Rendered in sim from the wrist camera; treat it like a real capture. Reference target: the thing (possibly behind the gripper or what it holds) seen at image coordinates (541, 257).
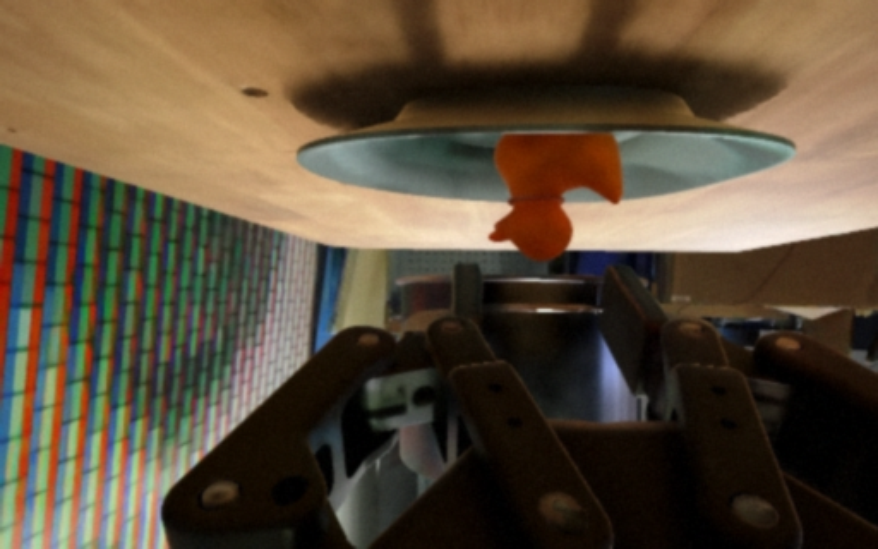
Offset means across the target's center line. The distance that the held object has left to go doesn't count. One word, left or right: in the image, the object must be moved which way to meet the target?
right
